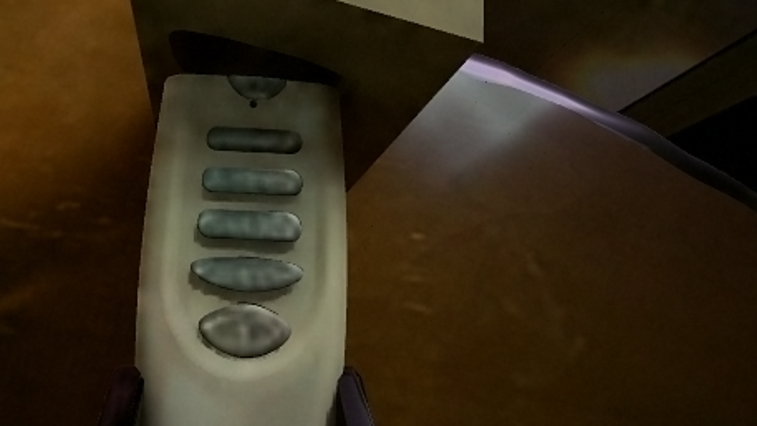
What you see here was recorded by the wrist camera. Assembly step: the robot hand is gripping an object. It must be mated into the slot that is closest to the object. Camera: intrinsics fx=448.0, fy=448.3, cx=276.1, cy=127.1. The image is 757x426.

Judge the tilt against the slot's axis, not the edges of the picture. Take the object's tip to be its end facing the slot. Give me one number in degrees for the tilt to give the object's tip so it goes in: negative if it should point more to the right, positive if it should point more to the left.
-14°

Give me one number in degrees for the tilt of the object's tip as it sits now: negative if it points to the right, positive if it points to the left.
+14°

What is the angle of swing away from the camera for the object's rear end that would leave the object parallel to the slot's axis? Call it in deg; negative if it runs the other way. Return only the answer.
-9
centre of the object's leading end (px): [252, 88]
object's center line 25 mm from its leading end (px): [248, 174]
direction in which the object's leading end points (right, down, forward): [0.02, -0.96, 0.29]
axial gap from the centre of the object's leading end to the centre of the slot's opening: 6 mm
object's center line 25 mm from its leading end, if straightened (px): [228, 166]
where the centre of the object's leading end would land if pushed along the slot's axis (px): [257, 72]
